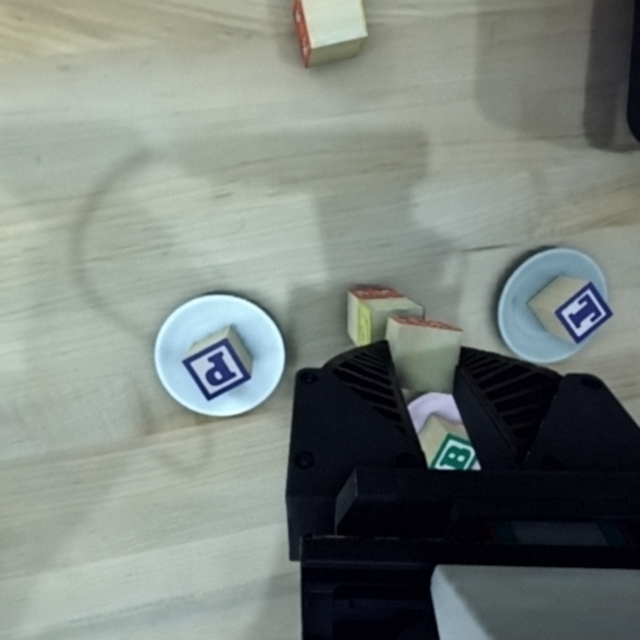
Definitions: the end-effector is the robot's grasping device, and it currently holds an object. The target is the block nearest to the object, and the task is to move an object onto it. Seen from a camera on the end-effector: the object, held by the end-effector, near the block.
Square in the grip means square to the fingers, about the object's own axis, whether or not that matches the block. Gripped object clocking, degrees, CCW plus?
-6°

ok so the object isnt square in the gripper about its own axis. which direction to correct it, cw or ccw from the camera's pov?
ccw

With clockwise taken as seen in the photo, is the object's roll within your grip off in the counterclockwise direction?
No

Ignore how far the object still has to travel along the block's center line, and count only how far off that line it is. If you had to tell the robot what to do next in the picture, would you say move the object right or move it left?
I'd say move it left.

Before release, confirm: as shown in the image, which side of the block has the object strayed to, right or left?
Right

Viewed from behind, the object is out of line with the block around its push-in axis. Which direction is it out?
Clockwise

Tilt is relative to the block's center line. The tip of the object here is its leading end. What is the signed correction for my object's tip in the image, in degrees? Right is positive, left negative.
-7°

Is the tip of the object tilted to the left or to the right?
The tip is tilted to the right.

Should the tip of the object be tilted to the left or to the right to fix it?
The tip should be tilted to the left.

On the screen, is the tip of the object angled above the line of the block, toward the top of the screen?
No

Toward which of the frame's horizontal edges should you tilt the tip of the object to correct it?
Toward the top edge

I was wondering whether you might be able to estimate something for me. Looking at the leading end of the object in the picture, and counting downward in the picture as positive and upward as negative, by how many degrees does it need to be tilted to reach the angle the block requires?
-7°

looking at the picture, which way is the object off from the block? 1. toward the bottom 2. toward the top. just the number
1

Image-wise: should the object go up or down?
Up
